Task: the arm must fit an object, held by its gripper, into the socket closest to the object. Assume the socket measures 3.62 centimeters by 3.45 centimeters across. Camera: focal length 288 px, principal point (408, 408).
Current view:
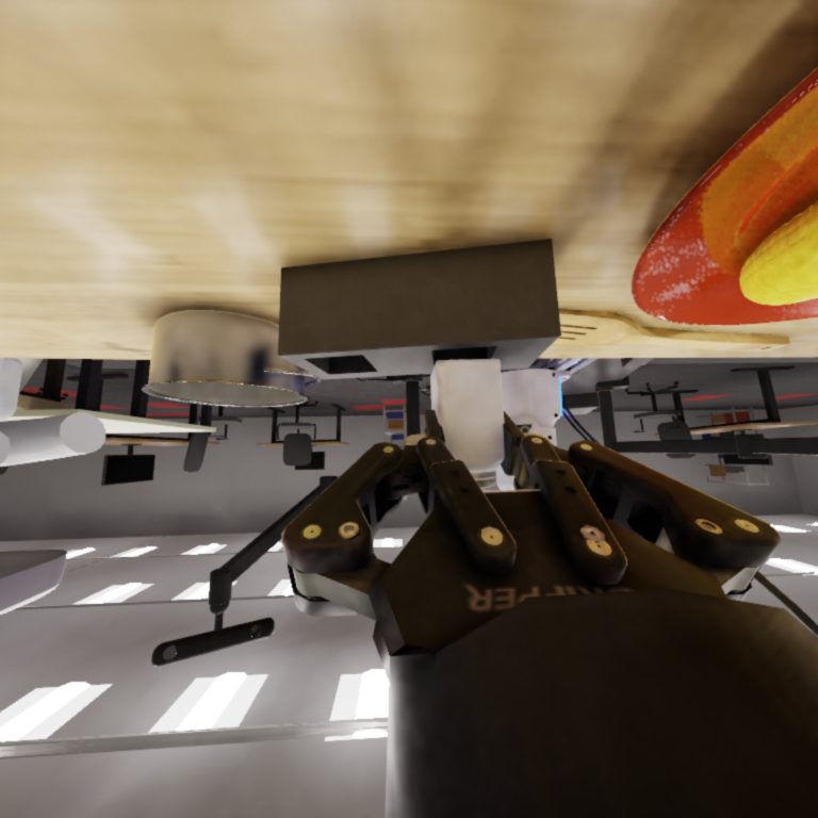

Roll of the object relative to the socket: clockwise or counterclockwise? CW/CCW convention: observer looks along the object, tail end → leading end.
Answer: Clockwise
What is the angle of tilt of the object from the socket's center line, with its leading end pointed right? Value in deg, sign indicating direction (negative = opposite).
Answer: 0
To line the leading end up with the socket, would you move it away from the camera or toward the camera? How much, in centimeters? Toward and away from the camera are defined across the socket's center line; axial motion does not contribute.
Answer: Away, 0.17 cm
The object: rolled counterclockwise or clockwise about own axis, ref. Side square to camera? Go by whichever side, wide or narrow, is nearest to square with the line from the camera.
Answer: Clockwise
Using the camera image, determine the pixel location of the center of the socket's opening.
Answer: (462, 358)
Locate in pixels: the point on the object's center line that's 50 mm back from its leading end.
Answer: (466, 454)
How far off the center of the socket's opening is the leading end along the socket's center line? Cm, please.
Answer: 0.61 cm
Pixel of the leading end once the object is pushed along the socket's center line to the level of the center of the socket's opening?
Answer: (461, 357)
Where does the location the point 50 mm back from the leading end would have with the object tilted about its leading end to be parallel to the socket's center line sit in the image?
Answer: (466, 454)
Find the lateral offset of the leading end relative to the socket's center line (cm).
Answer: 0.18 cm
